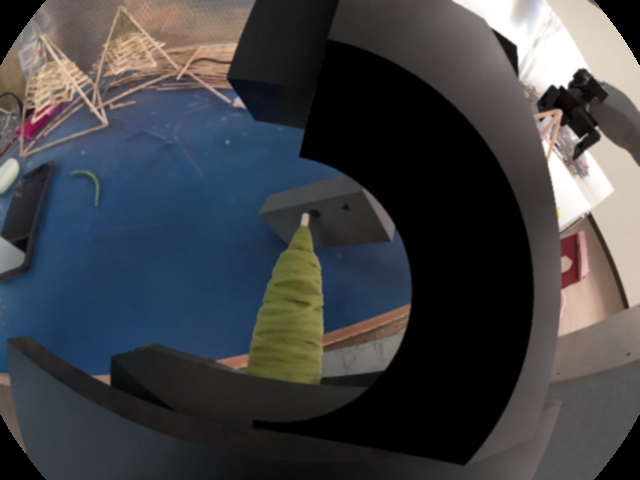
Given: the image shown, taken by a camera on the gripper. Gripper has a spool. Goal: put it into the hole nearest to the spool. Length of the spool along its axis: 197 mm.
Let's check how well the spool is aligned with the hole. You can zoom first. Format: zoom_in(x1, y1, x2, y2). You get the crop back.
zoom_in(260, 160, 360, 260)
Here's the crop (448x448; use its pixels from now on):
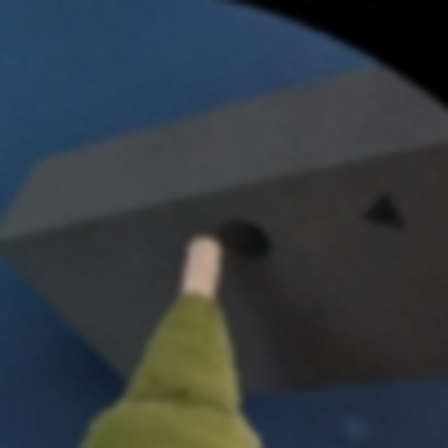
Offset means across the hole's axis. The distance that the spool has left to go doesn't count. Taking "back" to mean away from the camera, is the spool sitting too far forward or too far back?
too far forward
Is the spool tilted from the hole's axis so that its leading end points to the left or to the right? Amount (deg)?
13° left
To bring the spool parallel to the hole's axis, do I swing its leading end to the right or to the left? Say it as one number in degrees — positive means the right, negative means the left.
13
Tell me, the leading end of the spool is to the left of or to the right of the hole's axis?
Left
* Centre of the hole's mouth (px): (244, 239)
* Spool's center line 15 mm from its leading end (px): (192, 335)
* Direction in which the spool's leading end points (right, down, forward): [0.09, -0.85, 0.51]
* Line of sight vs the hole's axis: 53°
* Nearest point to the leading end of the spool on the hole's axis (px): (233, 266)
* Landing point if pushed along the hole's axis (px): (218, 217)
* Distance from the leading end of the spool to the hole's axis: 5.2 mm
